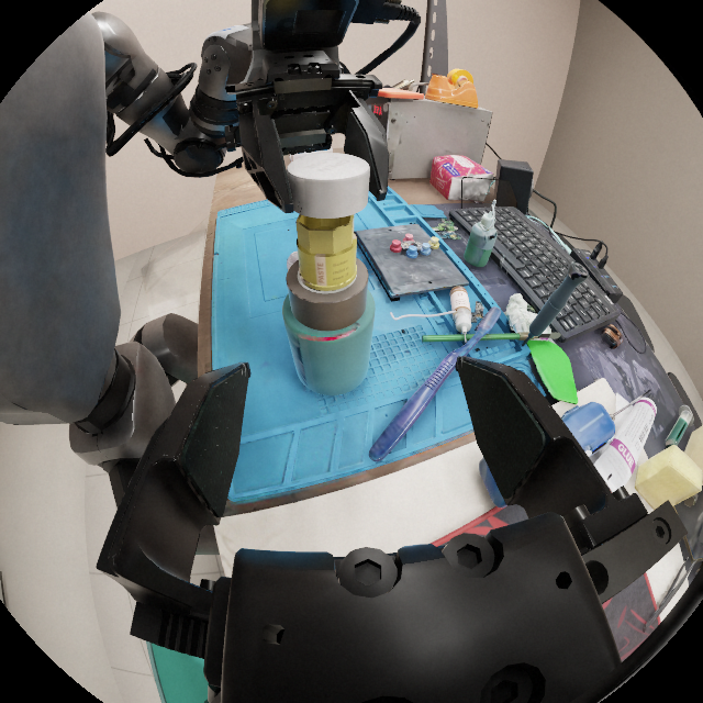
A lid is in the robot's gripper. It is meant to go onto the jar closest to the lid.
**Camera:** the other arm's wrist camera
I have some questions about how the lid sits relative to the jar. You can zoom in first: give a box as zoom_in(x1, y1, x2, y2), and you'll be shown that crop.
zoom_in(240, 150, 390, 300)
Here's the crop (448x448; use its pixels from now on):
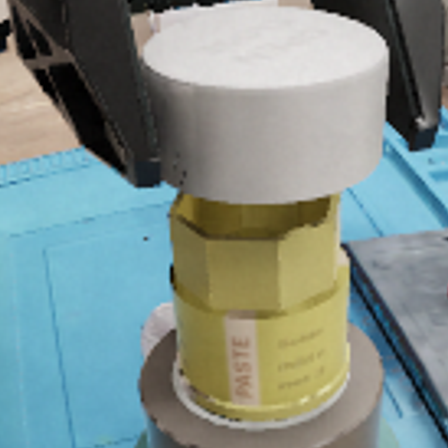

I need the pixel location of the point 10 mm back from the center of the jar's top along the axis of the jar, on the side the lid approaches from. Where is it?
(254,146)

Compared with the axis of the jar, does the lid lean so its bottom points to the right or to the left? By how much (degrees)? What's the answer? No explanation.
1° left

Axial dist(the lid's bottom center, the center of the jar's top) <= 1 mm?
No

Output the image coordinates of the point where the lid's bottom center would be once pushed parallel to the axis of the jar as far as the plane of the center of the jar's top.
(268,237)

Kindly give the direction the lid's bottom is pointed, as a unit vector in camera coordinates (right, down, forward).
[-0.03, 0.56, 0.83]

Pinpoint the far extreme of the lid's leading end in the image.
(263,102)

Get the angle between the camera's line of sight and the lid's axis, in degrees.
63

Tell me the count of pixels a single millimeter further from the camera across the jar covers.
2.7

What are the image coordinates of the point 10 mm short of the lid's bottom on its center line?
(264,87)

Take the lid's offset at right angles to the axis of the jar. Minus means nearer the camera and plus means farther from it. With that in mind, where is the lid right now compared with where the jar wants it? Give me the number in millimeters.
-14 mm

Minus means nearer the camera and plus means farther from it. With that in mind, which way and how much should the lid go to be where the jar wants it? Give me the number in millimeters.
+14 mm

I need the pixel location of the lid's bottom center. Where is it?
(265,147)

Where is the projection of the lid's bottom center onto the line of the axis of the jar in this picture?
(253,113)

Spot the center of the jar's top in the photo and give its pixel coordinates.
(256,198)

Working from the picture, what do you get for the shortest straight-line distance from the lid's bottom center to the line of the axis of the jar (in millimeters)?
14
